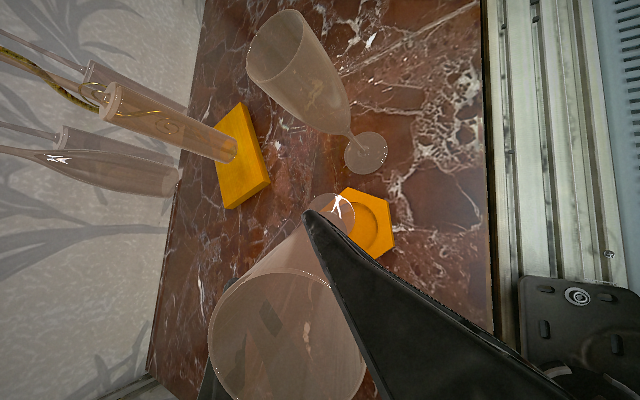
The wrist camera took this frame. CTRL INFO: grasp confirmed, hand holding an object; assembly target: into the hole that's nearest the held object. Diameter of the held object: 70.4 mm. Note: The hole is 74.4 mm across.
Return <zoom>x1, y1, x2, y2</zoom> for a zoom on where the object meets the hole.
<zoom>120, 0, 500, 380</zoom>
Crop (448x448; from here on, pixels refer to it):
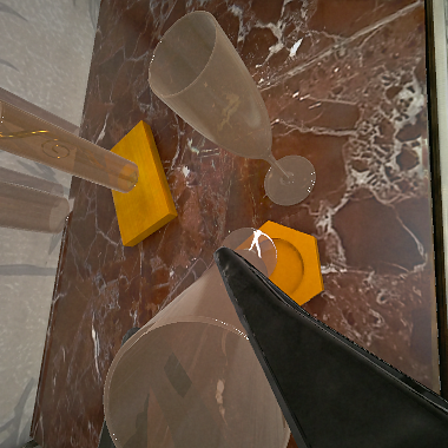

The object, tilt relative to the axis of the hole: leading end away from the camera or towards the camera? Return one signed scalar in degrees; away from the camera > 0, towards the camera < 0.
25

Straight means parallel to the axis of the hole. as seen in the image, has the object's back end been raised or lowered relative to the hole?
it's been lowered.

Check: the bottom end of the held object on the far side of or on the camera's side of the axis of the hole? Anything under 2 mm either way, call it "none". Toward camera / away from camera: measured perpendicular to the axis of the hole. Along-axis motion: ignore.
far side

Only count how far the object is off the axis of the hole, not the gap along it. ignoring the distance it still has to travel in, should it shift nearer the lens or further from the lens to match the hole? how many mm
nearer the lens, 26.8 mm

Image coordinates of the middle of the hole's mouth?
(273, 268)

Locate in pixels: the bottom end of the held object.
(248, 256)

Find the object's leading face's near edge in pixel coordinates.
(277, 258)

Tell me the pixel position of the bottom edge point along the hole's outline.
(269, 298)

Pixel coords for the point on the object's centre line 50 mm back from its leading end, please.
(245, 263)

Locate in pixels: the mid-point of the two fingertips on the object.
(184, 298)

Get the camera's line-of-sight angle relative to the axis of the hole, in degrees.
20°

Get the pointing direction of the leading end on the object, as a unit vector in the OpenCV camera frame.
[0.10, -0.06, 0.99]

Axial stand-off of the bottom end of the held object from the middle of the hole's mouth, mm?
Hard to tell at this size: probably 0 to 32 mm. A closer look would settle it.
